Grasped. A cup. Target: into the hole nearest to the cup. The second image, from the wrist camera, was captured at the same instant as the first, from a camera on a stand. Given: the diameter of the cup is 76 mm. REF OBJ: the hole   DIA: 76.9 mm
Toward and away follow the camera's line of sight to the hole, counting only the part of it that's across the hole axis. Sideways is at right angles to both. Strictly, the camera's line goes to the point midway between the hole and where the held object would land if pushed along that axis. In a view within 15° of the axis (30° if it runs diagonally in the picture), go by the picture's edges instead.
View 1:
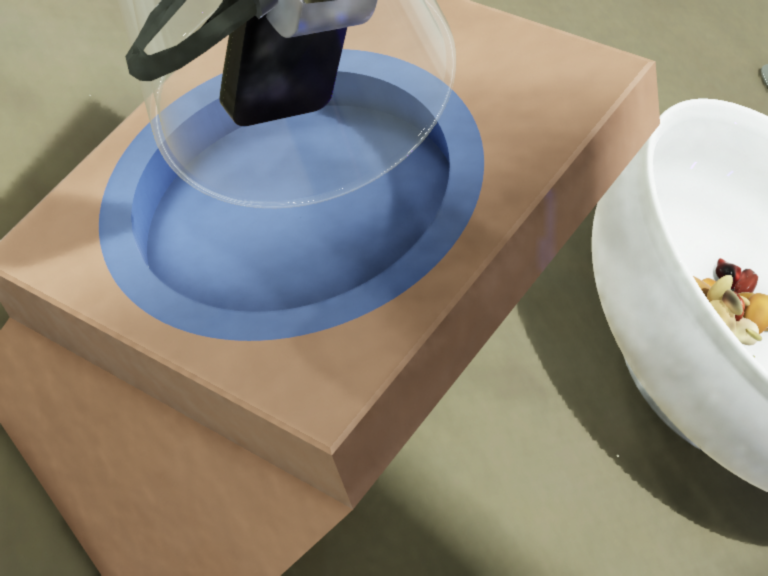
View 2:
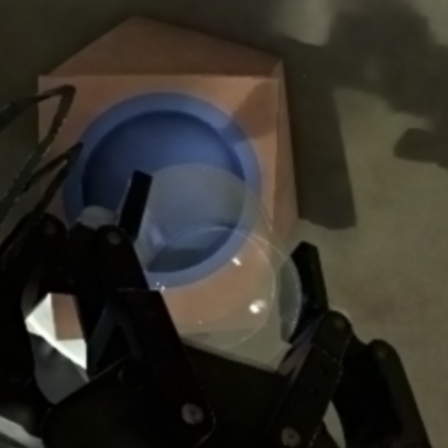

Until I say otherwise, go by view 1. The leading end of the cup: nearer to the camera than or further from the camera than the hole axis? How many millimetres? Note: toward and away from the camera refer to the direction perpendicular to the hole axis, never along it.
23.5 mm further
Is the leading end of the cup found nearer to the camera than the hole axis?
No
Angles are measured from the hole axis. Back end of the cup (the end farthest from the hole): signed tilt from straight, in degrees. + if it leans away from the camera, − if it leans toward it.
-6°
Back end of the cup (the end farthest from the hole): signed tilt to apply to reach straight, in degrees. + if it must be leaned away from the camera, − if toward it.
6°
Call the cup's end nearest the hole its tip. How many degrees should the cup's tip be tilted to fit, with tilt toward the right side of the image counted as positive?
-3°
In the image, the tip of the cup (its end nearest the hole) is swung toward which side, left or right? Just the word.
right
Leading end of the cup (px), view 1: (301, 81)
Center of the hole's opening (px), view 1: (288, 183)
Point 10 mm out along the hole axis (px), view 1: (278, 153)
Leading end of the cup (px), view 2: (192, 246)
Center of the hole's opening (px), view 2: (164, 194)
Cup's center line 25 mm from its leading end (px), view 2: (198, 259)
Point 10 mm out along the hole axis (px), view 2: (166, 199)
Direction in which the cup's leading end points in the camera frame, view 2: [-0.20, -0.16, 0.97]
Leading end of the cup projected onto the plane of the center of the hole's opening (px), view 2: (189, 241)
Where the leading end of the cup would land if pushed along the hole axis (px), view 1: (309, 106)
